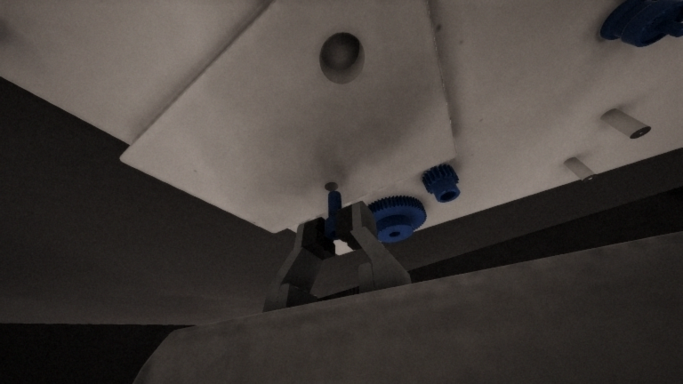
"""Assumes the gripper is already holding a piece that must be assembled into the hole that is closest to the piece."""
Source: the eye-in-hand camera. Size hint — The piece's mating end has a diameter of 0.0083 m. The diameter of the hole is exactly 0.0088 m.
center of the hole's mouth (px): (331, 186)
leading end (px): (334, 194)
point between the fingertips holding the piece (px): (335, 216)
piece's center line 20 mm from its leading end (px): (336, 220)
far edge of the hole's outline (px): (331, 191)
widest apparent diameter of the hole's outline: 14 px
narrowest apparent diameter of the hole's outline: 9 px
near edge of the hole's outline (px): (331, 182)
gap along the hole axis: 6.8 mm
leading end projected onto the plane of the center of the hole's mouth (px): (333, 186)

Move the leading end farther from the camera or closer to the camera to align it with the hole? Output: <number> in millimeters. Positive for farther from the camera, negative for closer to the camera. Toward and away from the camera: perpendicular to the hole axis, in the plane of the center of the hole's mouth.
0.0

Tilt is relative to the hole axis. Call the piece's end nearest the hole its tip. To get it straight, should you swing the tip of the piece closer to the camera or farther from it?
closer
